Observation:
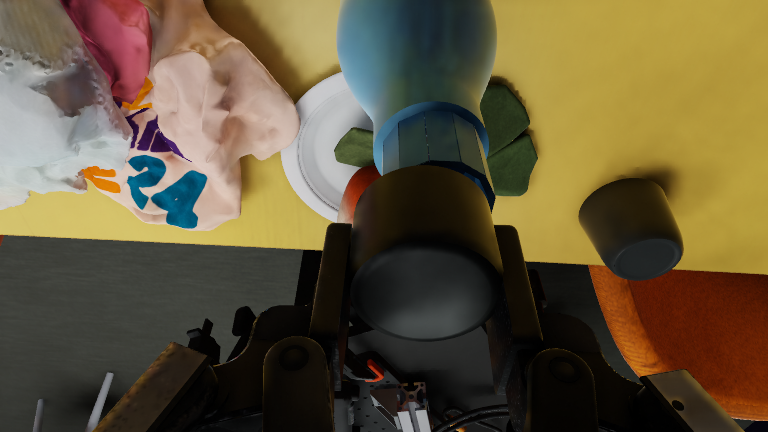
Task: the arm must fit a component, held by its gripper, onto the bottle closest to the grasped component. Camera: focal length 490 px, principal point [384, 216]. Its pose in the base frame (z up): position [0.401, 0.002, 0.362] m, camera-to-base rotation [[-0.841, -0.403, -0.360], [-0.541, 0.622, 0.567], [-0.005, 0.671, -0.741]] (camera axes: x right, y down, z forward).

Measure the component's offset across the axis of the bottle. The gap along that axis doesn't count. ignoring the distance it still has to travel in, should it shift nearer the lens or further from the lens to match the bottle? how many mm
nearer the lens, 2 mm
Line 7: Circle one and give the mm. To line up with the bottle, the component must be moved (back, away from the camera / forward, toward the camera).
Forward, toward the camera, 2 mm
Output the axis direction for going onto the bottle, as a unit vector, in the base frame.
[0.00, 0.00, -1.00]
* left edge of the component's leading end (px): [354, 226]
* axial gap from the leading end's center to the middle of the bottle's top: 4 mm
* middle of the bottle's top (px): [437, 206]
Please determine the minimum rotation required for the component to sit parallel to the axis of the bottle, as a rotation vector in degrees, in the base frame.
[-2, -3, 0]
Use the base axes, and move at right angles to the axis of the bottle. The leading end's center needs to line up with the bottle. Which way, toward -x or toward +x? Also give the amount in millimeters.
-x, 3 mm
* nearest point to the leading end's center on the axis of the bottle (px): [438, 215]
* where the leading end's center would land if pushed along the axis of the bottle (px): [420, 212]
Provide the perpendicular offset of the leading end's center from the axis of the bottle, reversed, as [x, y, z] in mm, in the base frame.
[-2.6, -4.3, 0.0]
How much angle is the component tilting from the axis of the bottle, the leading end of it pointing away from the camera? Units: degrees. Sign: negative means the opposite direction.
3
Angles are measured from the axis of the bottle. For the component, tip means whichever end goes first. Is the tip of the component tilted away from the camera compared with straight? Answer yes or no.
yes
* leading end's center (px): [421, 221]
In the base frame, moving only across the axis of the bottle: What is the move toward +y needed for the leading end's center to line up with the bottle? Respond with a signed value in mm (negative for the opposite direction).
-4
